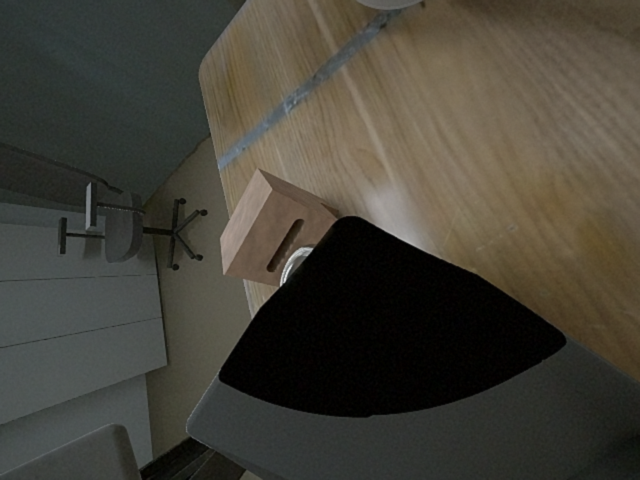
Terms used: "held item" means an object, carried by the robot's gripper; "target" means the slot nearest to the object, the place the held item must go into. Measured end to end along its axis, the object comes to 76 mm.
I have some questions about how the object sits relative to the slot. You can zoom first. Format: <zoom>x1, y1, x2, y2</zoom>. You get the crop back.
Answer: <zoom>220, 210, 340, 330</zoom>
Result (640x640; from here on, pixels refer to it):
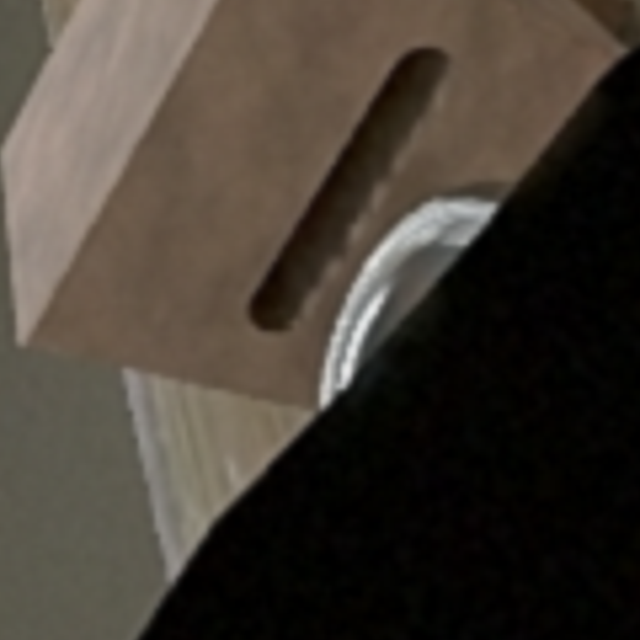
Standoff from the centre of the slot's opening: 19.3 mm
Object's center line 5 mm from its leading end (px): (402, 288)

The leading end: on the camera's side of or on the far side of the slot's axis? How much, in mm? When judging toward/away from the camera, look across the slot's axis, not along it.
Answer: 4.4 mm to the camera's side

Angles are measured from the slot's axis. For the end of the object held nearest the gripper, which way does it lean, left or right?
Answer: right

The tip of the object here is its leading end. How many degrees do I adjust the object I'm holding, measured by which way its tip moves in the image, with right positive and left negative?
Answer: 3°
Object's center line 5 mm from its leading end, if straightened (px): (398, 285)
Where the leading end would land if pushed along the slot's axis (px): (336, 169)
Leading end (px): (384, 259)
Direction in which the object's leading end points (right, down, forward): [-0.47, -0.56, 0.68]

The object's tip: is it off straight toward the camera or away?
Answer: Toward, by 7°.

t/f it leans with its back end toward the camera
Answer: false
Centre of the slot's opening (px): (350, 195)
